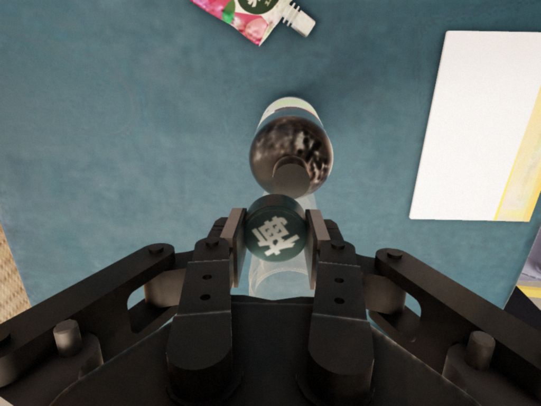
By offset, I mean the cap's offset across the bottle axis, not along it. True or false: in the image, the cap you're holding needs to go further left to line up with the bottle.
False
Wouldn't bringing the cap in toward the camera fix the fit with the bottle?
Yes
